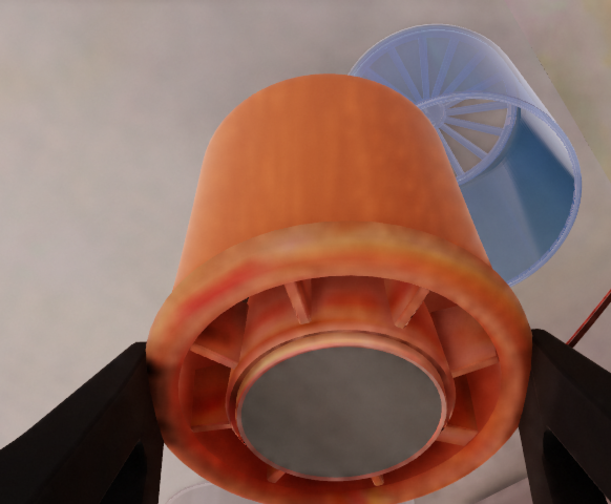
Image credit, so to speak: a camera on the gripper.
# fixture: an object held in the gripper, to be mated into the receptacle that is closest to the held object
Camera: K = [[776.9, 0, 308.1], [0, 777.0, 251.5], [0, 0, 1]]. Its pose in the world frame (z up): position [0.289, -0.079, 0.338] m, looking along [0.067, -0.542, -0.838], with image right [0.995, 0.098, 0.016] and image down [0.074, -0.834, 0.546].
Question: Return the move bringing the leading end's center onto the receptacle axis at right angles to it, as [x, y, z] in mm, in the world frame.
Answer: [34.1, -12.7, 0.0]
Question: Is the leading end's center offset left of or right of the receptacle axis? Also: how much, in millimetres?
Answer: left, 27.5 mm
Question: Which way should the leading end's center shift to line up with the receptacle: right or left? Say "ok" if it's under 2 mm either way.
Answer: right
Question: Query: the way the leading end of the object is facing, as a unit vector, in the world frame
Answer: [-0.02, 0.10, -1.00]
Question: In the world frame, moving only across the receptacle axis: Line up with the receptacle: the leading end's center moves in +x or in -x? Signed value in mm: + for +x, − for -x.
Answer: 34.1
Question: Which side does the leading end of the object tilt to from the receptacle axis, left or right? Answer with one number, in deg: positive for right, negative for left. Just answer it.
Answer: 1
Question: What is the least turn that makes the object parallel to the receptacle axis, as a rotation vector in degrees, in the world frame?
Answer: [-5, -1, 0]
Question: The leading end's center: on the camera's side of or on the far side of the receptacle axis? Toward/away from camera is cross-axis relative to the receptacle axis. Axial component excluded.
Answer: camera's side
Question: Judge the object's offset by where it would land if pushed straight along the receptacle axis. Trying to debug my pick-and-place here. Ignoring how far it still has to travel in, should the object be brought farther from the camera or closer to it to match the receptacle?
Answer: Farther
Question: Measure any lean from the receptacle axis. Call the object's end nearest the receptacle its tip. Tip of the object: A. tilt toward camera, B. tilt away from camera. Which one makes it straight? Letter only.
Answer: B
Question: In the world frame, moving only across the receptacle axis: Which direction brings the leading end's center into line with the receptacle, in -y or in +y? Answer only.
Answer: -y
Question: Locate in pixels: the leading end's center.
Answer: [324, 185]
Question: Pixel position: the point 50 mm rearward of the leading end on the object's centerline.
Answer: [338, 370]
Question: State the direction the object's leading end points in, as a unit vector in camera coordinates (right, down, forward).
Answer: [-0.03, -0.62, 0.78]
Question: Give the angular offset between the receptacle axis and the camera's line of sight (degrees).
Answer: 32°
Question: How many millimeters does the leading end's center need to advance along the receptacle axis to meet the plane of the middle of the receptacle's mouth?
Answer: 19.3 mm
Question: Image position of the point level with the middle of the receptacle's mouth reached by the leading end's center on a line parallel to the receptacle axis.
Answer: [321, 144]
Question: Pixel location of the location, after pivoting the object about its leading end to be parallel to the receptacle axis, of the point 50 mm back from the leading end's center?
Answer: [335, 347]
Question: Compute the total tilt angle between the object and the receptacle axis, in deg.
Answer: 6°
